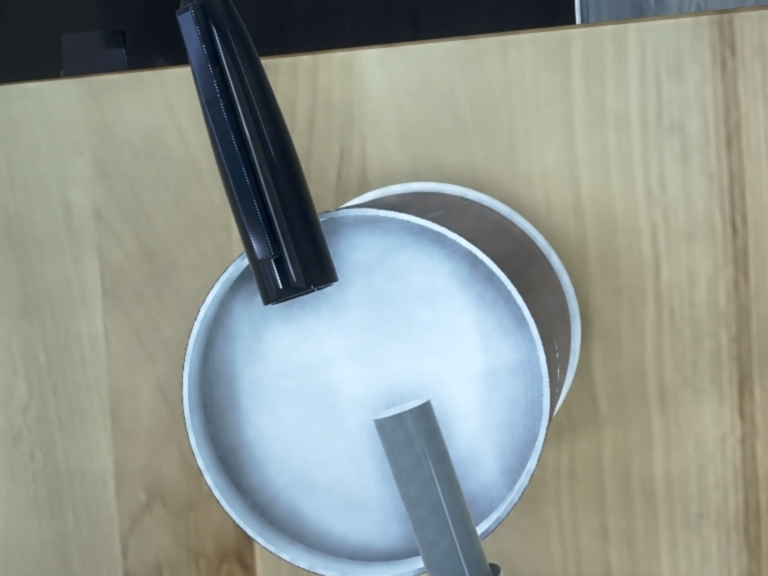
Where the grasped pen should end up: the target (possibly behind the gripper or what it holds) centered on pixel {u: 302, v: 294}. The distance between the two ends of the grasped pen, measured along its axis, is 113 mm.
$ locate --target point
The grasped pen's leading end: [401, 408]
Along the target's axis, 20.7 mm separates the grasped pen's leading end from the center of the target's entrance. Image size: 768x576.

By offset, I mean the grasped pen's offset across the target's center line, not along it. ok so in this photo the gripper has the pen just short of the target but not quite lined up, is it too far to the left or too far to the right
too far to the right
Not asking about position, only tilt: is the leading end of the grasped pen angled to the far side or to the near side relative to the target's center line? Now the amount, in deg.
Far side, 1°
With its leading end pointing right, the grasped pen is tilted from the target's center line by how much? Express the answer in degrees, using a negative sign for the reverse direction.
-1
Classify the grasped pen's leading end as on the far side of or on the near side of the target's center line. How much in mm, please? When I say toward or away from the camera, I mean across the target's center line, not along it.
Can't tell exactly from this view: somewhere between 13.0 mm to the near side and 1.0 mm to the far side. A closer look or another angle would help.
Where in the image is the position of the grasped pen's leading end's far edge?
[399, 405]
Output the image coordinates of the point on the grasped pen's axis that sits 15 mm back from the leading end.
[435, 505]
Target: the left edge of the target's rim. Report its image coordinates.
[270, 305]
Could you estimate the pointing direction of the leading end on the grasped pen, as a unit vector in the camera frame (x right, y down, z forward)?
[-0.33, -0.94, 0.03]
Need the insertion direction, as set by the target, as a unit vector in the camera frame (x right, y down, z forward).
[-0.32, -0.95, 0.01]
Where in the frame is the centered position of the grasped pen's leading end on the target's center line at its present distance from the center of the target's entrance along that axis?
[344, 421]
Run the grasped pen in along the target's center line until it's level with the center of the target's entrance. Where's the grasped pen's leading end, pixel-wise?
[356, 274]
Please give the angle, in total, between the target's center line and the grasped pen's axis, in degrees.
1°
